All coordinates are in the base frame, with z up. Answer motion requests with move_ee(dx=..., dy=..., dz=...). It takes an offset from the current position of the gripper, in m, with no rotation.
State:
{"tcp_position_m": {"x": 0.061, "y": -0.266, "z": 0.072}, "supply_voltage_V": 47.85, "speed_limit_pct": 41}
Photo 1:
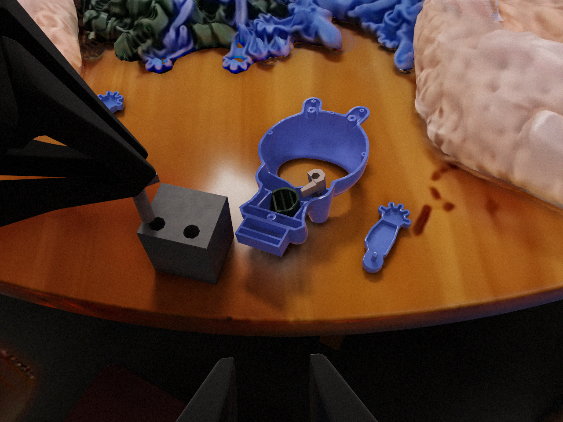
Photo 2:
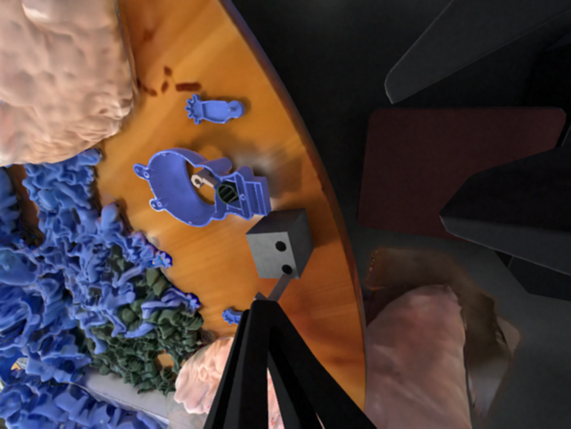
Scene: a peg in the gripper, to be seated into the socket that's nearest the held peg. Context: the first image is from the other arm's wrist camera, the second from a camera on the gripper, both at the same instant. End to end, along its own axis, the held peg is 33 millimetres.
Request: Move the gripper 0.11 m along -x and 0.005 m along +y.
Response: move_ee(dx=-0.110, dy=0.005, dz=0.000)
